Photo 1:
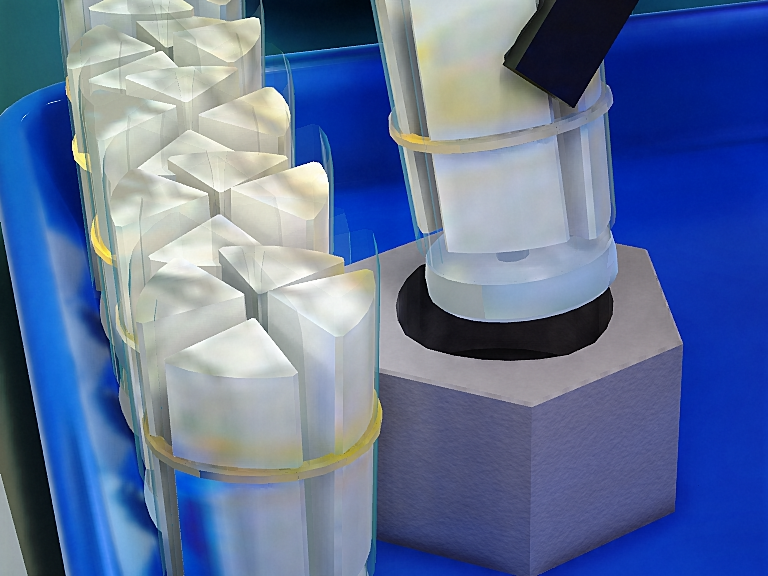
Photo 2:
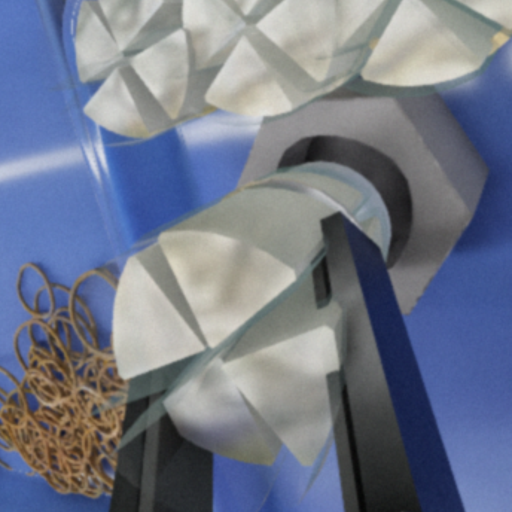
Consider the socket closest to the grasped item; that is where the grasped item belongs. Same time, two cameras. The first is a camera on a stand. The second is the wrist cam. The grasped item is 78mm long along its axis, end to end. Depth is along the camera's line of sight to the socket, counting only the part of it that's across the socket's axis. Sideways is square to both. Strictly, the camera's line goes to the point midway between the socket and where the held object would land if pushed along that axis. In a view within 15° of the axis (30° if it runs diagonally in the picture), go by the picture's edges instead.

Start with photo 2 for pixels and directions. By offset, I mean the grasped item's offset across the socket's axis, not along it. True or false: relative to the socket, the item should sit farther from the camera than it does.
False
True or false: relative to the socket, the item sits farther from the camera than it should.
True
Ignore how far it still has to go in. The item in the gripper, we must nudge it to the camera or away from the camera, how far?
To the camera, 4 mm.
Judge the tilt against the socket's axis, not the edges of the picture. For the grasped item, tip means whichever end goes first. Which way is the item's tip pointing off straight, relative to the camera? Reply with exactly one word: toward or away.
away
